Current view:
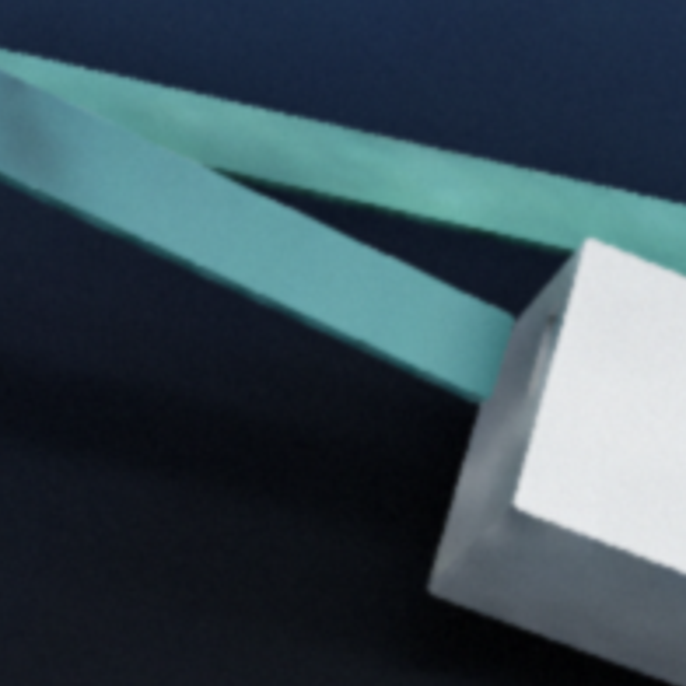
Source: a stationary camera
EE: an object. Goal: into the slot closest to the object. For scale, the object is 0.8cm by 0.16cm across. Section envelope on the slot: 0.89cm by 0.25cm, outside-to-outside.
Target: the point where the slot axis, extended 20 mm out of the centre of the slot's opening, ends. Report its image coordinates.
[311, 260]

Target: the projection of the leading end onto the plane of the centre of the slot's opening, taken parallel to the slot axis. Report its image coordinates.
[523, 371]

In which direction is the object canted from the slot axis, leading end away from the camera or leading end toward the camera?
away

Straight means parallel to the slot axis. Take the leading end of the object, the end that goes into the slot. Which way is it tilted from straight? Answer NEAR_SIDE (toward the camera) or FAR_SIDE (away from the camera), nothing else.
FAR_SIDE

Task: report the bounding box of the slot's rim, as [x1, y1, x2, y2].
[523, 299, 560, 405]

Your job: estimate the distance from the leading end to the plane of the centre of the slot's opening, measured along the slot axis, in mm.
2 mm

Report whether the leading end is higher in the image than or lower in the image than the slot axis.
lower

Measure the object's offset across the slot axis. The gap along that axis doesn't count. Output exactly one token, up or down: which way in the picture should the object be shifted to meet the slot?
up

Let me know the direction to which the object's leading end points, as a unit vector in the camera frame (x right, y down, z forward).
[0.85, 0.43, 0.30]

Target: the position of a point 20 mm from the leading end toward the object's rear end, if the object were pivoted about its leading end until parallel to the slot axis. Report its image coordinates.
[272, 271]

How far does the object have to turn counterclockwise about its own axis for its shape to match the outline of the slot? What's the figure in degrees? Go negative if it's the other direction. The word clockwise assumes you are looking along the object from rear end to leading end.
2

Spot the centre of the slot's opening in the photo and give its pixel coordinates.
[542, 352]

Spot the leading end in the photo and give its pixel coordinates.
[499, 362]
